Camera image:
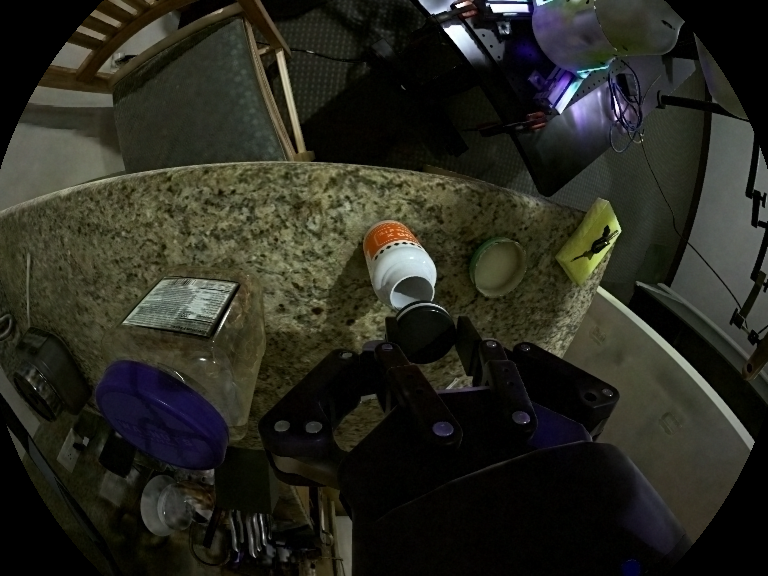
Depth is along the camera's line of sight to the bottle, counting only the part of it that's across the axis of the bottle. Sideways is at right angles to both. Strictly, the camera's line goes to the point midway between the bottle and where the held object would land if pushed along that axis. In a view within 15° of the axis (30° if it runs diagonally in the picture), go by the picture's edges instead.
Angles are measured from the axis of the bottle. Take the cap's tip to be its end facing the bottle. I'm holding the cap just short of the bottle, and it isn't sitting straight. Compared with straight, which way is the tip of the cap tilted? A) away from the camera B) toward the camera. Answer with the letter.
A
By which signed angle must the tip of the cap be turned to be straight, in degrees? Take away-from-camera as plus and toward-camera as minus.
-14°
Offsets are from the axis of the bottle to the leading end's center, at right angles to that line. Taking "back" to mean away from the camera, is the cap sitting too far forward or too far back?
too far back
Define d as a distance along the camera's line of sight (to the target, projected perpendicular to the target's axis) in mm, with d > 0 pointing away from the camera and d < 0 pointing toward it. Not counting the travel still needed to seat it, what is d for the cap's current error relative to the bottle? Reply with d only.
14.0
